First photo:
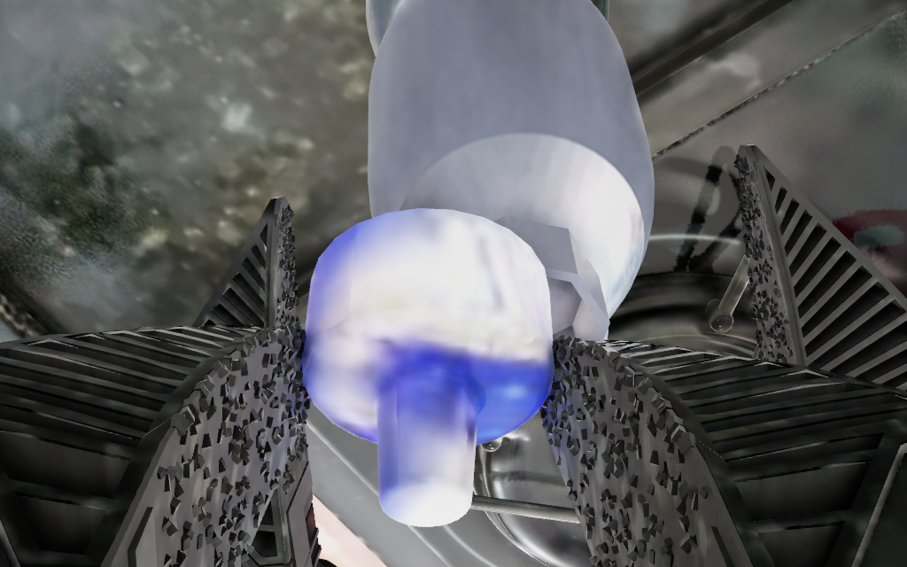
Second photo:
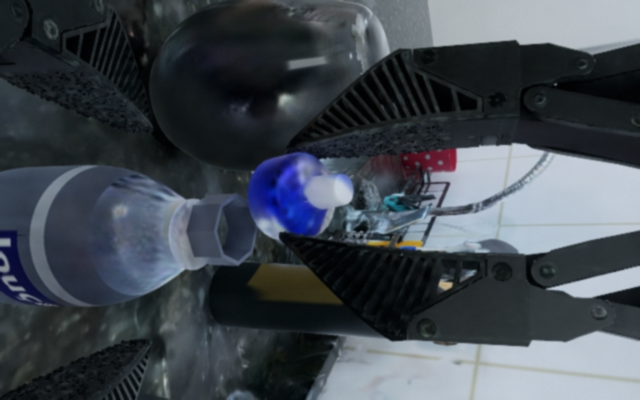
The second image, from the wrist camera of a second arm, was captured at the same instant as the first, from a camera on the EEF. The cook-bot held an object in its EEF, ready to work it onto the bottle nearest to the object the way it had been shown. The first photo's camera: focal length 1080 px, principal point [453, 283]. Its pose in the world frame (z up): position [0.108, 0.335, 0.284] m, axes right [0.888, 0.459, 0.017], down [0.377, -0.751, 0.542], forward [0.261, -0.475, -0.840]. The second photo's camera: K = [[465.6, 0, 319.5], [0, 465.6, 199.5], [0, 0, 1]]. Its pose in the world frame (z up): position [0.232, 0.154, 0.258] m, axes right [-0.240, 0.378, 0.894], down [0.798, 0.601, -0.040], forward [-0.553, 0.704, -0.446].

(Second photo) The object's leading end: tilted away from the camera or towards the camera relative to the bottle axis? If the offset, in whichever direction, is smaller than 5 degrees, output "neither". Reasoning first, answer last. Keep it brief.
If it were straight, the object would be seen about 59° from end-on
It's seen about 43° from end-on
Its back end leans 59 - 43 = 16° towards the camera, so its leading end points away from the camera
Answer: away
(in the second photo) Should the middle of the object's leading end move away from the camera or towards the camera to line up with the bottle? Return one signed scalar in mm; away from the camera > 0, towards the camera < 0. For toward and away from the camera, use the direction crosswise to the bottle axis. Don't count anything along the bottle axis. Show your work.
The second photo: leading end at [279, 198], bottle at [237, 229]
The first photo: leading end at [430, 289], bottle at [521, 335]
Let g be the gap along the axis, d the offset away from the second photo's camera, and s the offset downward in the second photo
s ≈ -10.3 mm
In the second photo it looks 15.0 mm out along the axis: 0.8 g + 0.6 d + 0.02 s = 15.0
In the first photo it looks -7.1 mm out along the axis: 0.59 g - 0.81 d - 0.02 s = -7.1
Solving: g = 7.9 mm, d = 14.8 mm
Answer: -14.8
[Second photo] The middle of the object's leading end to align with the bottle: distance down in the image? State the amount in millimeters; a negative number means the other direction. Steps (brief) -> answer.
Leading end at [279, 198], bottle at [237, 229]
Gap along the axis ≈ 8.0 mm
Pushed straight on, it lands at [260, 199]
Its miss has a component of 28.9 px up in the image
Scale that way ≈ 2.8 px/mm
Offset = 28.9 / 2.8 = 10.3 mm
Answer: 10.3
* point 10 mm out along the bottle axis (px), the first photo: [526, 379]
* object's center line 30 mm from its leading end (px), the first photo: [425, 498]
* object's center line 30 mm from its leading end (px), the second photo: [342, 189]
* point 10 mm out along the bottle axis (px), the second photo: [261, 229]
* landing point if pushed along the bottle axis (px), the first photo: [430, 256]
